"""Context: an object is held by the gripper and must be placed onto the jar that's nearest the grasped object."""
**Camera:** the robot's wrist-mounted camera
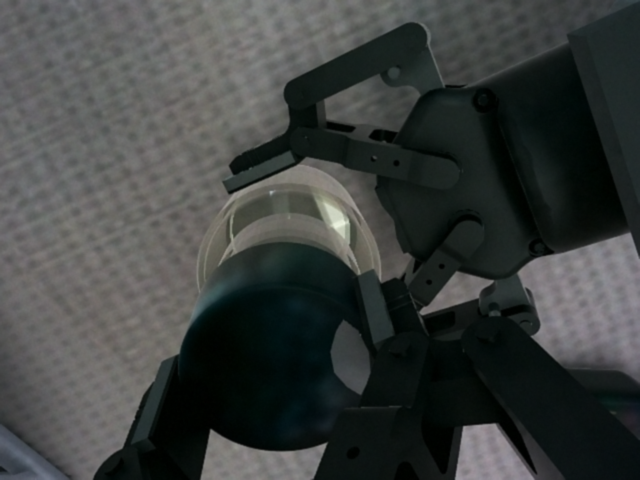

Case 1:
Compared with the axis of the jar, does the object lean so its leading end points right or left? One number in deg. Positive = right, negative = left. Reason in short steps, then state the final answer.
Leading end at (284, 322)
20 mm back along its center line: (282, 358)
If it were straight, that would be at (282, 349)
The difference has a component of 1.1 px right
At about 3.32 px/mm, that's 1.1 / 3.32 = 0.3 mm
Its tail end leans asin(0.3 / 20) = 1° that way, so its leading end points left
So: -1
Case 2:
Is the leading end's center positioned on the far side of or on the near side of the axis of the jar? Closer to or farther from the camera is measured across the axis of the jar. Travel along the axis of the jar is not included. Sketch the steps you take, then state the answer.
Leading end at (284, 322), jar at (287, 306)
Gap along the axis ≈ 6.0 mm
Pushed straight on, it lands at (284, 315)
Its miss has a component of 9.2 px to the far side
Scale that way ≈ 2.69 px/mm
Offset = 9.2 / 2.69 = 3.4 mm
So: Far side
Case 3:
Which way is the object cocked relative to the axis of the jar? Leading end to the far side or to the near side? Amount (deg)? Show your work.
If it were straight, the object would be seen about 23° from end-on
It's seen about 33° from end-on
Its tail end leans 33 - 23 = 10° to the far side, so its leading end points to the near side
So: Near side, 10°
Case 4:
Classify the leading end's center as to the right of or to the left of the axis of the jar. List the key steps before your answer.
Leading end at (284, 322), jar at (287, 306)
Gap along the axis ≈ 6.0 mm
Pushed straight on, it lands at (284, 315)
Its miss has a component of 2.4 px left
Scale that way ≈ 2.88 px/mm
Offset = 2.4 / 2.88 = 0.8 mm
So: Left
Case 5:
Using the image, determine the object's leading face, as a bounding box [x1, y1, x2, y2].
[194, 242, 372, 392]
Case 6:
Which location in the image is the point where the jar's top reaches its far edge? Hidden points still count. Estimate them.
(283, 378)
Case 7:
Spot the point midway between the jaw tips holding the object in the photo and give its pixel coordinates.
(280, 341)
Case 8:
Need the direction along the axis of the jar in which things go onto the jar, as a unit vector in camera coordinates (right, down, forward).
[-0.04, -0.25, 0.97]
